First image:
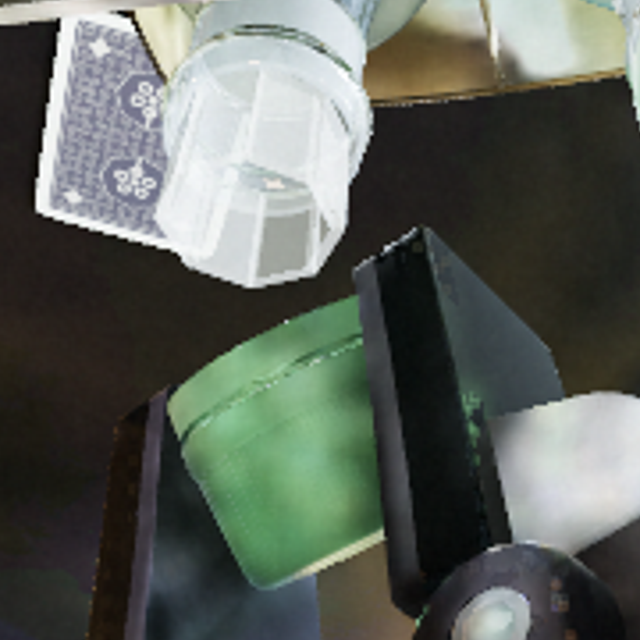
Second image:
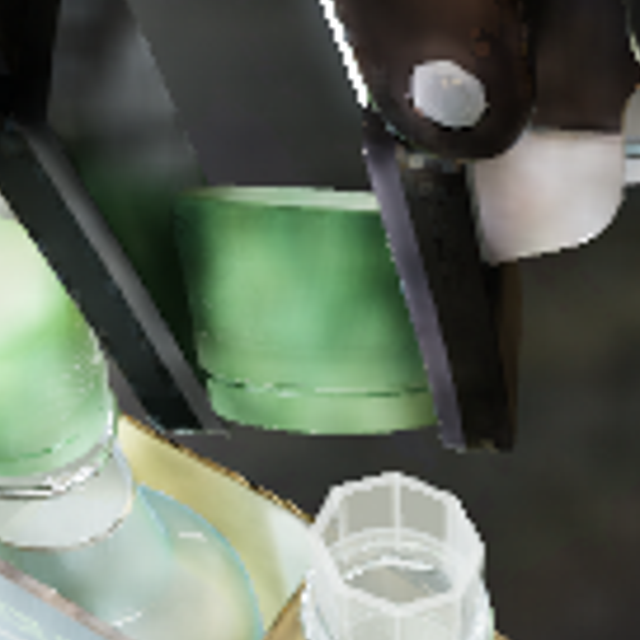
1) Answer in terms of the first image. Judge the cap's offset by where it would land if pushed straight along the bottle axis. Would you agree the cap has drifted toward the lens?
Yes
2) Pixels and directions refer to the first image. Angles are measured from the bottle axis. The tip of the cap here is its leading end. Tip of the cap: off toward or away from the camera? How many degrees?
Toward, 21°
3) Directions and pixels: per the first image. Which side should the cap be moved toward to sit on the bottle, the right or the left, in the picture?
left
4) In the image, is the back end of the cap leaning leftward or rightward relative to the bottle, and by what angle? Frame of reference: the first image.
Rightward, 32°
